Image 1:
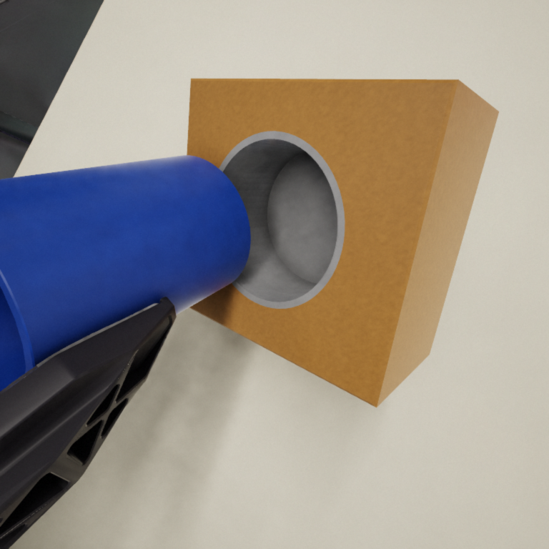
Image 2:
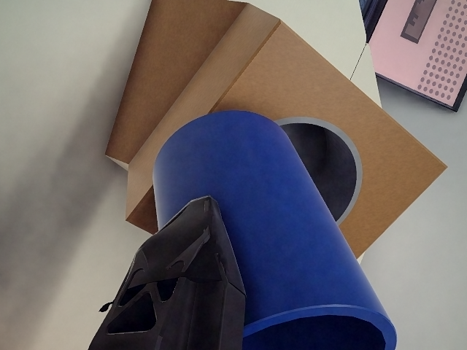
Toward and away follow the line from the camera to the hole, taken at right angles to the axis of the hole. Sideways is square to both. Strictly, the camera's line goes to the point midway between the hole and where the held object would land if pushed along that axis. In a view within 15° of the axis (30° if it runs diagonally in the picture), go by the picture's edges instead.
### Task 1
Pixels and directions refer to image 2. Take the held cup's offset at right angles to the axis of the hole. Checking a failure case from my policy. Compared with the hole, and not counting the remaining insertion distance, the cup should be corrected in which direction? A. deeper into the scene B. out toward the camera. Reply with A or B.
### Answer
A
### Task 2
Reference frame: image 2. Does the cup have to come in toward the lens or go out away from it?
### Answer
out
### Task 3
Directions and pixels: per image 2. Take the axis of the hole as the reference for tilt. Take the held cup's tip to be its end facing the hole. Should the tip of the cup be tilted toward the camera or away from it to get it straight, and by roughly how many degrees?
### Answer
Away from the camera, 11°
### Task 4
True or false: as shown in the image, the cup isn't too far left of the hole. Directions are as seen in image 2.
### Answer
False
